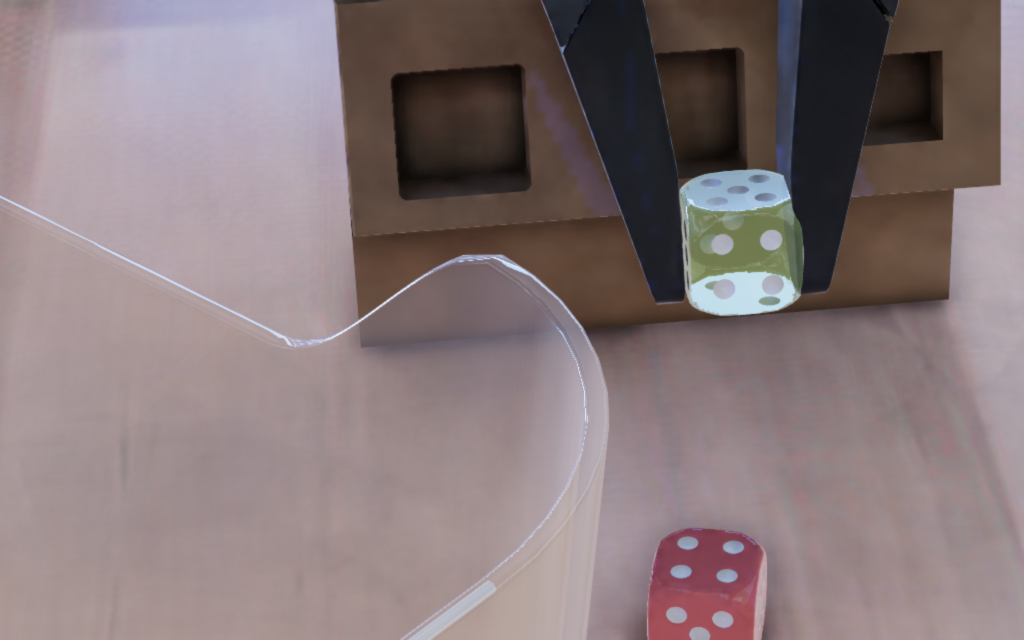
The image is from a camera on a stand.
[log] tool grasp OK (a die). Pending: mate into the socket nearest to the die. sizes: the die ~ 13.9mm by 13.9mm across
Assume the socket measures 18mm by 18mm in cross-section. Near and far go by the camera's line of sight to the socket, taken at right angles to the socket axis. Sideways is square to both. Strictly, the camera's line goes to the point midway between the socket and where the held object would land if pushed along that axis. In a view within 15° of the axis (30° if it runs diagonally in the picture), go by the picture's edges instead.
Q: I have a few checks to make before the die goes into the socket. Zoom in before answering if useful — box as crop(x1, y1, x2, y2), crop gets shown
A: crop(510, 0, 850, 340)
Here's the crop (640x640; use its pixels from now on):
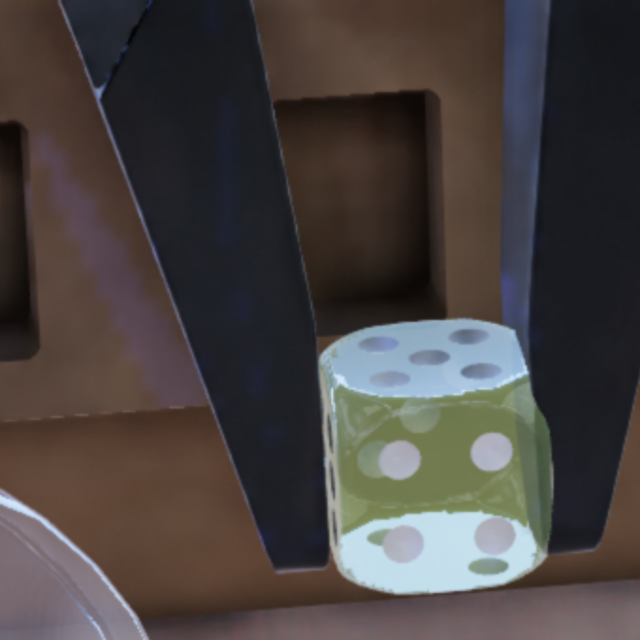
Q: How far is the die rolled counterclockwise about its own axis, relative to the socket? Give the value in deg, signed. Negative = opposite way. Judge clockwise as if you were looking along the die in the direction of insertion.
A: 1
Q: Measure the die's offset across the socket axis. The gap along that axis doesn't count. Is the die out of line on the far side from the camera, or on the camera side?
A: On the far side from the camera, 3.2 mm.
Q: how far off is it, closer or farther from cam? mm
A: farther, 3.2 mm
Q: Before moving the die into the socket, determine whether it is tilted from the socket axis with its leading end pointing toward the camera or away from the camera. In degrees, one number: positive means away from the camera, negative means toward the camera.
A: -3
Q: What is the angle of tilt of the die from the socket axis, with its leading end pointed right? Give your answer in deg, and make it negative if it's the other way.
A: 2
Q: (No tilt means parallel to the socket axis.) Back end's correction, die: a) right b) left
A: a
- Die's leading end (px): (419, 414)
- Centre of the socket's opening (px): (319, 218)
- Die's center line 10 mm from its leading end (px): (439, 474)
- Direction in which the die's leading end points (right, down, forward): [-0.06, -0.42, 0.91]
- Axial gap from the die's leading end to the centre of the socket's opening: 35.1 mm
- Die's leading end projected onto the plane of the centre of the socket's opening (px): (350, 251)
